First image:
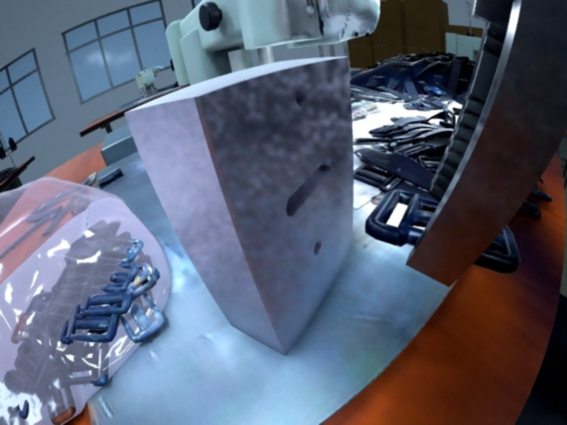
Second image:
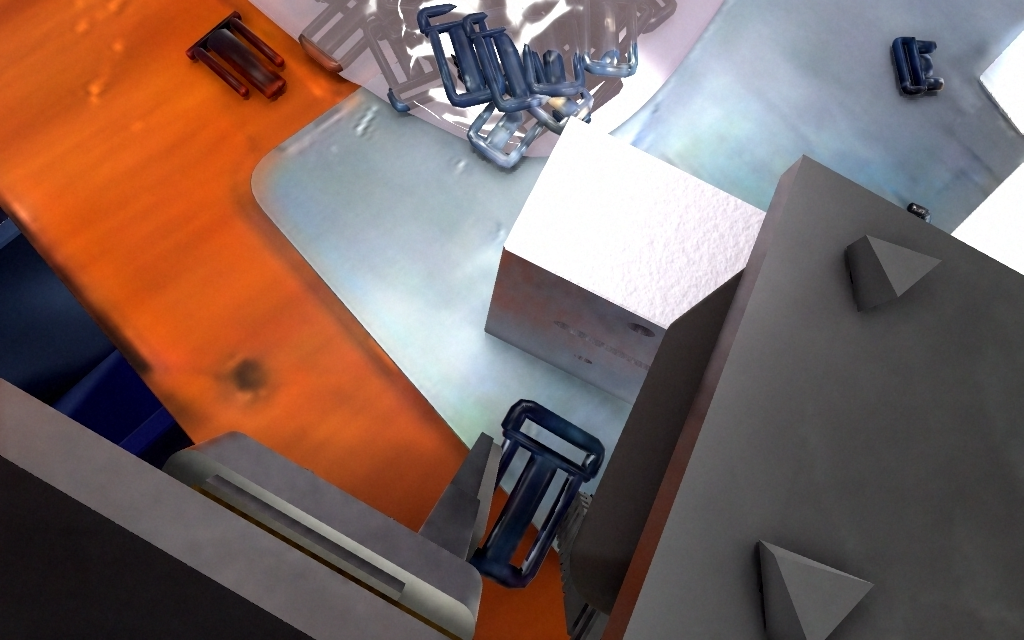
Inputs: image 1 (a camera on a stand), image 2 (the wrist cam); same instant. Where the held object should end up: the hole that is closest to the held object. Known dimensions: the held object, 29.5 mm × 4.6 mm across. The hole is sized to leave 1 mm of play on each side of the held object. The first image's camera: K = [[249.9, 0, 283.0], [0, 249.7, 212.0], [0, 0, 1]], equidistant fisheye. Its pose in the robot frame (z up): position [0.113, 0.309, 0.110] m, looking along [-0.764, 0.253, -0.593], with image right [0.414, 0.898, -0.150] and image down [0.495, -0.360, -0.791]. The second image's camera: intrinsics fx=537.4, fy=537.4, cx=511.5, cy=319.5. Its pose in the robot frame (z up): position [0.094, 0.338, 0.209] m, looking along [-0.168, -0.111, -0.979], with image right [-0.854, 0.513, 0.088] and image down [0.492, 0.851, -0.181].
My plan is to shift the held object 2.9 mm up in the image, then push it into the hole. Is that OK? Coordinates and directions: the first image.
Not yet. Tilt the held object's tail end 2° up in the image and 2° away from the camera, pivoting on its leading end. Twist it 11° counterclockwise, as seen from its tail end. Then make that move, and guide it straight in.
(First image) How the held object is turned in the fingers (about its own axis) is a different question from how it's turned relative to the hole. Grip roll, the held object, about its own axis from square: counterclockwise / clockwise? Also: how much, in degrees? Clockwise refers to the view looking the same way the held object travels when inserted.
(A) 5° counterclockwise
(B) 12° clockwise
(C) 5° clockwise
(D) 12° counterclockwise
B
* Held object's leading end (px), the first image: (376, 207)
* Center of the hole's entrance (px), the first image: (312, 184)
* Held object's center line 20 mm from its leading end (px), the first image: (442, 225)
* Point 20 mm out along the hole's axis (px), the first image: (372, 196)
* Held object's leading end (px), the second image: (565, 419)
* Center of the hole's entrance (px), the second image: (606, 347)
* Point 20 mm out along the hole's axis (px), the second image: (575, 415)
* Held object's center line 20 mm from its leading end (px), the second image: (529, 488)
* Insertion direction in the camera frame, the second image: [0.44, -0.88, 0.20]
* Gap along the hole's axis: 22.0 mm
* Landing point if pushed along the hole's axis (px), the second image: (599, 346)
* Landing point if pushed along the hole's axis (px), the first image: (310, 193)
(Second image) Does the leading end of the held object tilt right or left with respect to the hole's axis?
Right
